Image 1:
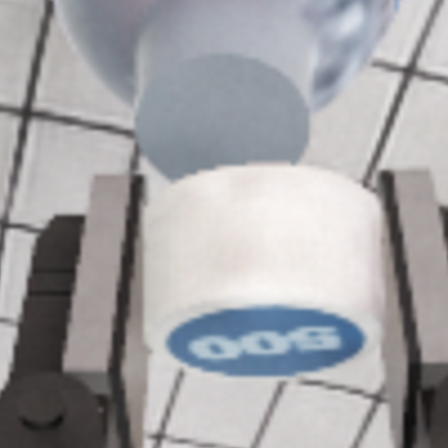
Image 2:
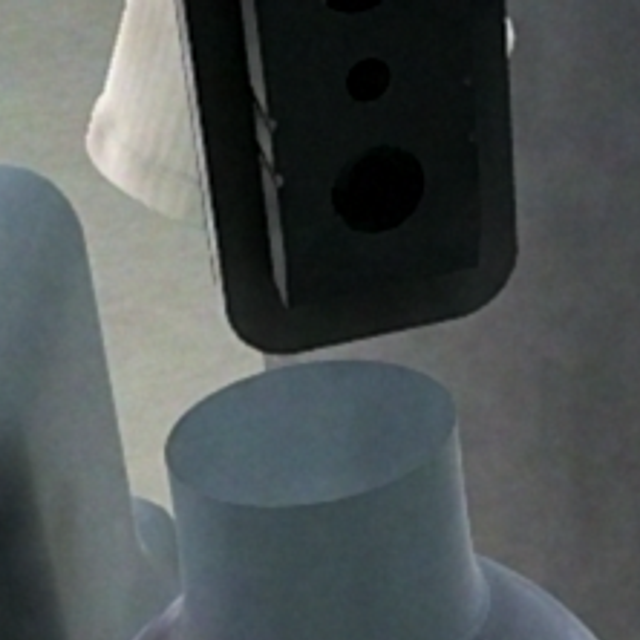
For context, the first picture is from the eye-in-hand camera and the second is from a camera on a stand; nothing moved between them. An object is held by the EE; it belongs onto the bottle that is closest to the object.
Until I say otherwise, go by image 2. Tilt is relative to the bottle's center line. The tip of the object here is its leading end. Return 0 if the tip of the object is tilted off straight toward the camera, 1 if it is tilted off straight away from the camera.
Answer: 0

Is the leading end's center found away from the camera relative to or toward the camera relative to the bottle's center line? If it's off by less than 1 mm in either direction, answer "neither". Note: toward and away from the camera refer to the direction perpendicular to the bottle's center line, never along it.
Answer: away

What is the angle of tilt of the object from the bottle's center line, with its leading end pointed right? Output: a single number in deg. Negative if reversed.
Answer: -23

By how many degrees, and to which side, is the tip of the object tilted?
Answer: 23° to the left

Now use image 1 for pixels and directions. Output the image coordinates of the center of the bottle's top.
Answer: (223, 127)

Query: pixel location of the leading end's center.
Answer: (262, 220)

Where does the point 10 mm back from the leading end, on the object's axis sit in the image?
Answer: (264, 291)

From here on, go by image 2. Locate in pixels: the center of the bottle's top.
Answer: (307, 429)

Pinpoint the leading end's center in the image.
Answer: (268, 184)

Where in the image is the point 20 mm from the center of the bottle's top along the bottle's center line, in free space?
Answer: (281, 215)

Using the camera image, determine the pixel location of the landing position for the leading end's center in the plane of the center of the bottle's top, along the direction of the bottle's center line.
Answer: (295, 402)

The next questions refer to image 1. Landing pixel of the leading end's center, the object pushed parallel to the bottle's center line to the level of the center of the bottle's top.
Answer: (260, 126)

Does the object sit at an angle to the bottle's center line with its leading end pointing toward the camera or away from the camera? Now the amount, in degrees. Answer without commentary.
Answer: 24 degrees toward
